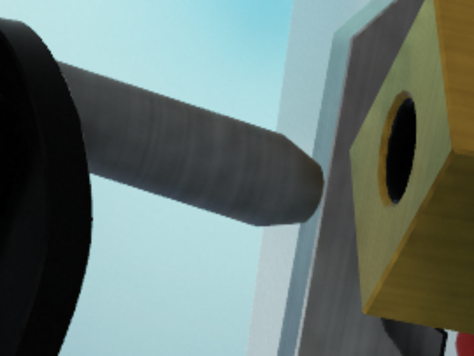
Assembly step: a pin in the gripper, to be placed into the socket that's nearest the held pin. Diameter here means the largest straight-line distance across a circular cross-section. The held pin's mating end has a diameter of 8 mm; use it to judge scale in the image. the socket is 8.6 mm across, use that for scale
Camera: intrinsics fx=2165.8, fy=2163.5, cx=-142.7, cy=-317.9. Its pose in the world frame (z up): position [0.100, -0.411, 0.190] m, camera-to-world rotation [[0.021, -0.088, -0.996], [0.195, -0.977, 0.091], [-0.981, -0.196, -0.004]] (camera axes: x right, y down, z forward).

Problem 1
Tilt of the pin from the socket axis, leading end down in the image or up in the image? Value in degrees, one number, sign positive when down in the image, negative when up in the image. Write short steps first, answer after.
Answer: Leading end at (311, 193)
10 mm back along its center line: (202, 158)
If it were straight, that would be at (195, 170)
The difference has a component of 13.5 px up in the image
At about 12.14 px/mm, that's 13.5 / 12.14 = 1.1 mm
Its back end leans asin(1.1 / 10) = 6° that way, so its leading end points down in the image
Answer: +6
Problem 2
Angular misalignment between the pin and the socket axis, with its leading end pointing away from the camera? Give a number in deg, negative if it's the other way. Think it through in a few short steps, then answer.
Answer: If it were straight, the pin would be seen about 76° from end-on
It's seen about 67° from end-on
Its back end leans 76 - 67 = 9° closer to the camera, so its leading end points farther from the camera
Answer: +9
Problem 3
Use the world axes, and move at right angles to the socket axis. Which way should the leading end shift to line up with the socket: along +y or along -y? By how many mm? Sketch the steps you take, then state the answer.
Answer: Move down in the image ≈ -5.0 mm, along [0.08, -1.00, 0.00]
Move farther from the camera ≈ 4.5 mm, along [-1.00, -0.08, 0.00]
y: -5.0 × -1.0 + 4.5 × -0.08 = 4.6 mm
Answer: +y, 4.6 mm
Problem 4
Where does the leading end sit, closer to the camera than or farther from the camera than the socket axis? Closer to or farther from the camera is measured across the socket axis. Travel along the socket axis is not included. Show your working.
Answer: Leading end at (311, 193), socket at (398, 150)
Gap along the axis ≈ 8.0 mm
Pushed straight in, it lands at (404, 212)
Its miss has a component of 15.3 px closer to the camera
Scale that way ≈ 3.41 px/mm
Offset = 15.3 / 3.41 = 4.5 mm
Answer: closer
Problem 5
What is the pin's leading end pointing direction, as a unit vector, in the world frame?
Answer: [-0.14, -0.12, -0.98]
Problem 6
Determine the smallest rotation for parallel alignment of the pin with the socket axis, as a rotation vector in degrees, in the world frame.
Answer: [7, -8, 0]
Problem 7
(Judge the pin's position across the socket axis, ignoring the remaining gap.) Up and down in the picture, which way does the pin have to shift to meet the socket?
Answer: Up
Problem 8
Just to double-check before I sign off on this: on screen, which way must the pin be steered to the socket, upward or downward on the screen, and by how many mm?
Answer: Upward, 5.0 mm
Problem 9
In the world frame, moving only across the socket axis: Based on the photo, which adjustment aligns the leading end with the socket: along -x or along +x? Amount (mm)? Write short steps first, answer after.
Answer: Move down in the image ≈ -5.0 mm, along [0.08, -1.00, 0.00]
Move farther from the camera ≈ 4.5 mm, along [-1.00, -0.08, 0.00]
x: -5.0 × 0.08 + 4.5 × -1.0 = -4.9 mm
Answer: -x, 4.9 mm
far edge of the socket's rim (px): (383, 148)
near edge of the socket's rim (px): (413, 152)
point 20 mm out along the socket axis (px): (171, 105)
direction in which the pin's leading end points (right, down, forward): [0.94, 0.33, 0.13]
